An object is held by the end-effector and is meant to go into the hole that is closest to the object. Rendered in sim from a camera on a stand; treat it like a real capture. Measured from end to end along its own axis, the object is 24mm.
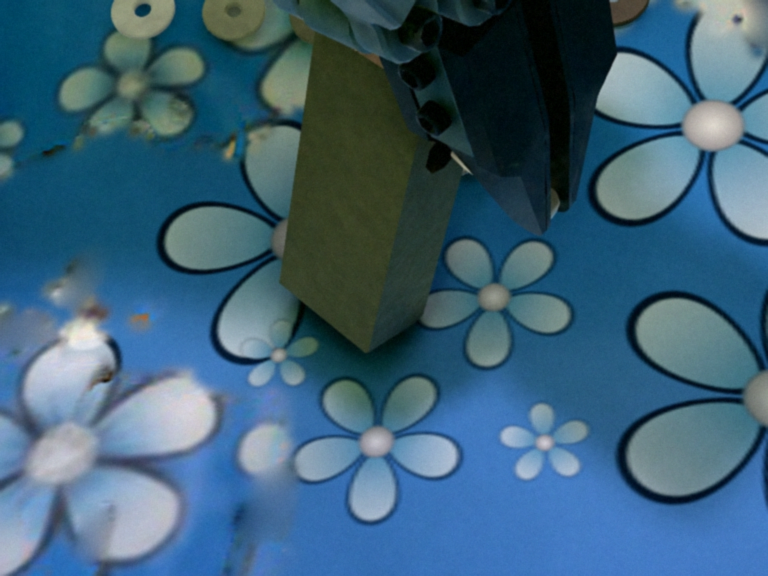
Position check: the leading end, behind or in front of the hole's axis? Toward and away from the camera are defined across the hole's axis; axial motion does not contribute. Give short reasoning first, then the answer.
Leading end at [456, 149], hole at [443, 151]
Gap along the axis ≈ 0.1 mm
Pushed straight in, it lands at [455, 149]
Its miss has a component of 9.5 px away from the viewer
Scale that way ≈ 2.32 px/mm
Offset = 9.5 / 2.32 = 4.1 mm
Answer: Behind
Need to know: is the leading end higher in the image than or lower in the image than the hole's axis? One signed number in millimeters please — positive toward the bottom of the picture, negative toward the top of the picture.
-1.6
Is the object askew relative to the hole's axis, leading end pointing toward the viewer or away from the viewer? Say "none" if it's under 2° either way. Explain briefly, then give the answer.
Leading end at [456, 149]
20 mm back along its center line: [537, 202]
If it were straight, that would be at [536, 202]
The difference has a component of 0.7 px away from the viewer
At about 1.94 px/mm, that's 0.7 / 1.94 = 0.4 mm
Its rear end leans asin(0.4 / 20) = 1° that way, so its leading end points toward the viewer
Answer: none
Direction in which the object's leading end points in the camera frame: [-0.73, -0.55, 0.41]
